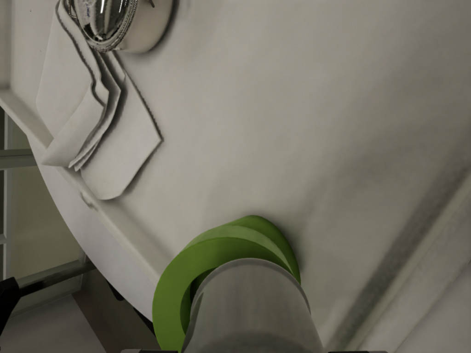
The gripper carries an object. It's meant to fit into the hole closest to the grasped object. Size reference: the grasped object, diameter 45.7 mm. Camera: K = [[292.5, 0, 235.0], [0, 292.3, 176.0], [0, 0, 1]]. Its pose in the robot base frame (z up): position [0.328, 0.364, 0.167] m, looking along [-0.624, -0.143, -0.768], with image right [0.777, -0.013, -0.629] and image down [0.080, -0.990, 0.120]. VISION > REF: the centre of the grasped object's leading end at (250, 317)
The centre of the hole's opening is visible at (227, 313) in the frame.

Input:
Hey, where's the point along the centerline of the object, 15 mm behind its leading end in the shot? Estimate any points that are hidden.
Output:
(251, 337)
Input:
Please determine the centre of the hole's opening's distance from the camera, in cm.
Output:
15.7 cm
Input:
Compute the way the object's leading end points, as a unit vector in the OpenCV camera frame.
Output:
[0.03, 0.02, 1.00]
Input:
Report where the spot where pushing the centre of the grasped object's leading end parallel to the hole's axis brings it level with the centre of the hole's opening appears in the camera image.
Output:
(249, 288)
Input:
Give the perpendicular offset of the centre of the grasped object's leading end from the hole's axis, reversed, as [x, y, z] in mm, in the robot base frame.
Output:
[-7.8, -12.2, 8.1]
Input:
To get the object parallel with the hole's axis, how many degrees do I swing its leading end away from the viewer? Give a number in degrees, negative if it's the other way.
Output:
-1
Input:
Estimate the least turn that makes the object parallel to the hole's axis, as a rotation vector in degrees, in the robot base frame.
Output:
[0, -1, 0]
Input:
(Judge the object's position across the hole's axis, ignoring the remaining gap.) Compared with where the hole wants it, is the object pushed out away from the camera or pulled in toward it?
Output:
Pulled in
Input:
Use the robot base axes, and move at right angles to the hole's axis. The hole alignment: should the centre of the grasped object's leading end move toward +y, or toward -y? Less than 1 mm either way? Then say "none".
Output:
-y
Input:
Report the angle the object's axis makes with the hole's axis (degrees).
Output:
1
